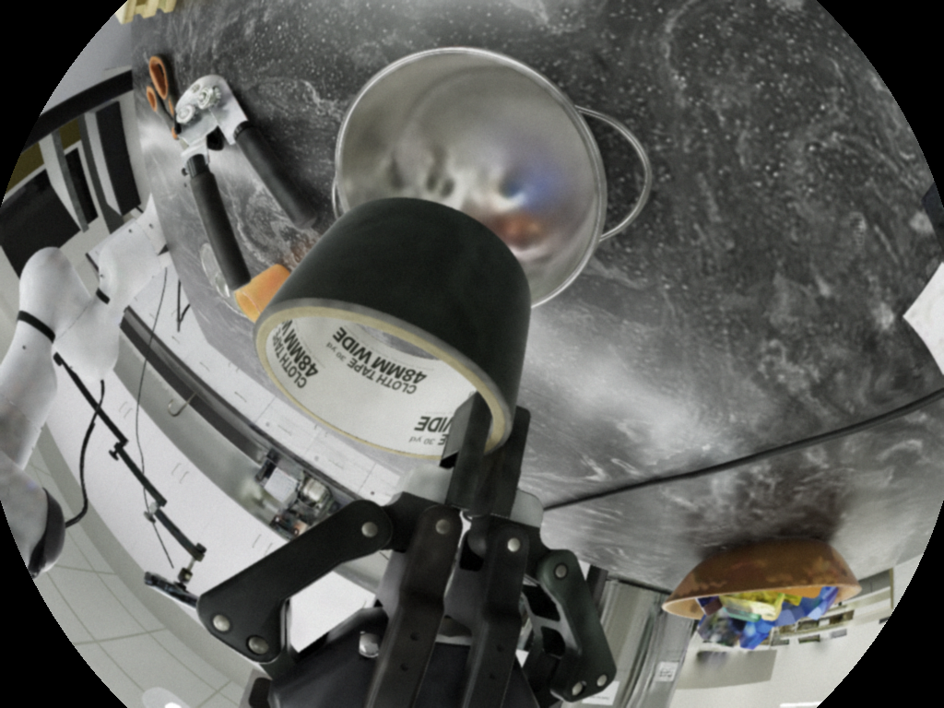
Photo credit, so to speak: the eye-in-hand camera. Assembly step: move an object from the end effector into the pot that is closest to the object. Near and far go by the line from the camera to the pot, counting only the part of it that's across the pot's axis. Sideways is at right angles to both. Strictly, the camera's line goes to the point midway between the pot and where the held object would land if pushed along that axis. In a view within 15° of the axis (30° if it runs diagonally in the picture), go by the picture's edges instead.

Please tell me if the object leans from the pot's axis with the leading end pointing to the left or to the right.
left

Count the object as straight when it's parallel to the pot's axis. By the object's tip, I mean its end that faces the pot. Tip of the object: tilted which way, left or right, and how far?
11° to the left

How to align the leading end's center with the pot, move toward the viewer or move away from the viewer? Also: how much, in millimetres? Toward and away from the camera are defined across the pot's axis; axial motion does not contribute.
22.9 mm toward

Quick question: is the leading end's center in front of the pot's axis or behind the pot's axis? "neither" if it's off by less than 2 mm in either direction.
behind

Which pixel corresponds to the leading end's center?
[418, 298]

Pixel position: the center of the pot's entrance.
[449, 197]

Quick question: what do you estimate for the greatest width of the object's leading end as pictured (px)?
220

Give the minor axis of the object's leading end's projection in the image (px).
158

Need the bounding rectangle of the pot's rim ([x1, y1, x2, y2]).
[339, 55, 597, 310]

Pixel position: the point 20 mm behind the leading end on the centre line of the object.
[401, 335]

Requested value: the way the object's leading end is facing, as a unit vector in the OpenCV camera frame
[0.20, -0.77, 0.61]

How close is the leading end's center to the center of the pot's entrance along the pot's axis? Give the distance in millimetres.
30.3 mm

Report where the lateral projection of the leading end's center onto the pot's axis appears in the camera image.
[410, 227]

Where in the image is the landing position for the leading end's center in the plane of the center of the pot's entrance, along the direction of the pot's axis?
[451, 260]
